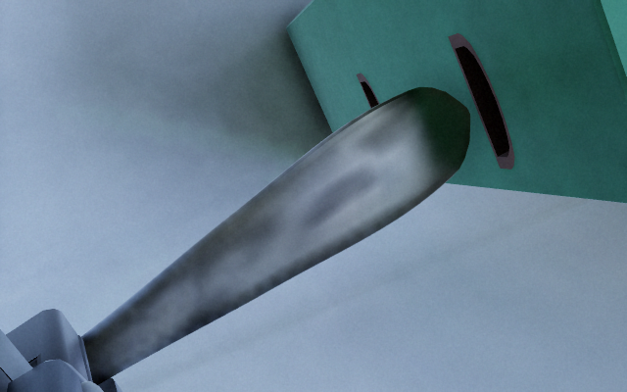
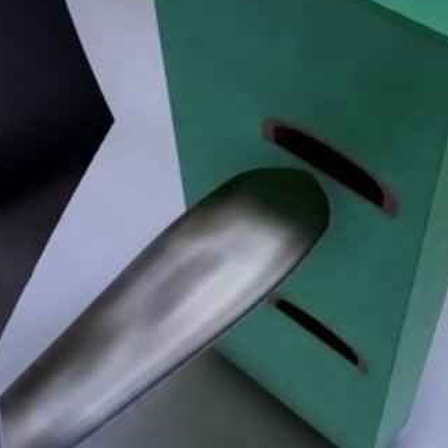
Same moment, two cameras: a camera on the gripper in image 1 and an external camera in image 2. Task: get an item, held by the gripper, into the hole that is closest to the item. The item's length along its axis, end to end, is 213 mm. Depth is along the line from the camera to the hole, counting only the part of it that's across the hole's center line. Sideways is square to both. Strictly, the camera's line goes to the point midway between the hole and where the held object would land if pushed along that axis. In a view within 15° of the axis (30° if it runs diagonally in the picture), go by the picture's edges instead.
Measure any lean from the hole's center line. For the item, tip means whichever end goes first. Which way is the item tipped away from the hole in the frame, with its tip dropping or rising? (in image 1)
rising
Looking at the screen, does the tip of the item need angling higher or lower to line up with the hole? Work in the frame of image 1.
Lower
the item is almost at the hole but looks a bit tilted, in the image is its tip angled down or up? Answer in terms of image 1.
its tip is angled up.
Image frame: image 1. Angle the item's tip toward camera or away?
toward
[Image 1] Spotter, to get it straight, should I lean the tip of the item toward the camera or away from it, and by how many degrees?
Toward the camera, 7°
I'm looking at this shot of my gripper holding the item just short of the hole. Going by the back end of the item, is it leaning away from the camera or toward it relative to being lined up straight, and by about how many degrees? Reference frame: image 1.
Toward the camera, 7°
